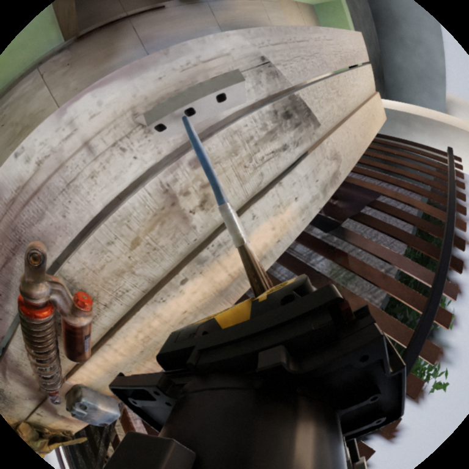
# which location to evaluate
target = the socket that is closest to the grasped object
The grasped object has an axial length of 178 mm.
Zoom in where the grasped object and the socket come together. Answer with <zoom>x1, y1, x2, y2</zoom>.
<zoom>140, 80, 240, 180</zoom>
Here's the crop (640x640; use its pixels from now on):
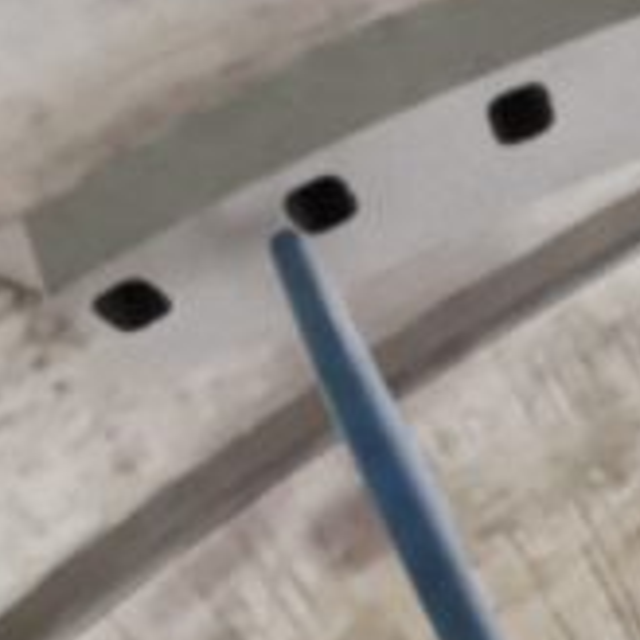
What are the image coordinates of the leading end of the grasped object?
(282, 233)
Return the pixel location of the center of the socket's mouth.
(321, 205)
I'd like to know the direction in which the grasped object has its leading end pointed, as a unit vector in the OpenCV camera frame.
[-0.41, -0.90, 0.11]
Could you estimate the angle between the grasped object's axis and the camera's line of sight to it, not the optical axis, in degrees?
47.4
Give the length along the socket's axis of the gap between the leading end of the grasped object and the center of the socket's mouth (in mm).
2.8
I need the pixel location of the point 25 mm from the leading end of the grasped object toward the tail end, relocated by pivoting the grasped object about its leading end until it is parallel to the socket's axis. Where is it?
(338, 362)
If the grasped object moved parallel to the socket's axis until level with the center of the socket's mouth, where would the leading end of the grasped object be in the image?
(276, 220)
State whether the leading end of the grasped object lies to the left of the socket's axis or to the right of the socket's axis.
left
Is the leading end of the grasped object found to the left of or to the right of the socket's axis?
left
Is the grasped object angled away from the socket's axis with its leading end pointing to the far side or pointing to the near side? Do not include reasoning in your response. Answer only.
far side
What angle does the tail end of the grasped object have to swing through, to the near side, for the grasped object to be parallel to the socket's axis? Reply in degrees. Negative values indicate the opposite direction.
-11.8
